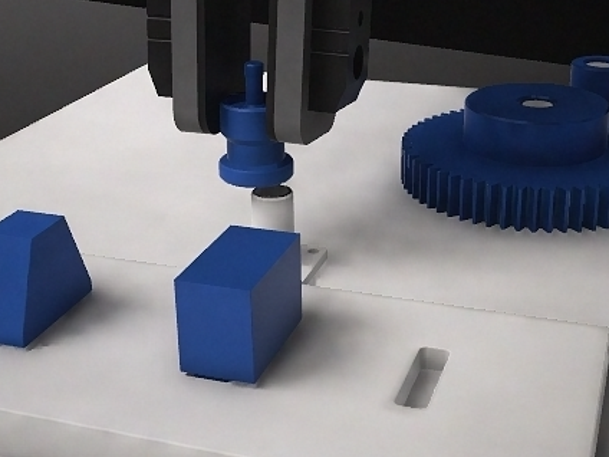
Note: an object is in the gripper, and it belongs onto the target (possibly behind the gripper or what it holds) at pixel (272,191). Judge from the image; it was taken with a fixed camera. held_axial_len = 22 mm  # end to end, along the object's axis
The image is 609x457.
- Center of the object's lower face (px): (256, 175)
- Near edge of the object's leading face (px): (256, 188)
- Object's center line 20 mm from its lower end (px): (254, 75)
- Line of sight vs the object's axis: 69.8°
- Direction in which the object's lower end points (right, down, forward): [0.00, 0.94, 0.35]
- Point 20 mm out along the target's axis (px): (269, 91)
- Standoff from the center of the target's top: 3 mm
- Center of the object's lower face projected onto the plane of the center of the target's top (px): (257, 189)
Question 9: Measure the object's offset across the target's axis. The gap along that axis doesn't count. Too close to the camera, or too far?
Too far.
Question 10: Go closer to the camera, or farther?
Closer.
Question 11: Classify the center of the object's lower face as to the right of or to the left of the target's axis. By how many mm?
Left, 3 mm
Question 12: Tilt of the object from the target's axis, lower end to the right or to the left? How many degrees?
Left, 0.7°
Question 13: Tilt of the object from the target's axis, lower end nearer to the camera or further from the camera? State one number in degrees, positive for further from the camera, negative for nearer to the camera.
-0.3
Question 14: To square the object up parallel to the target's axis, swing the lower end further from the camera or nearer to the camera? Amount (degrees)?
Further, 0.3°
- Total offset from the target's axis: 3 mm
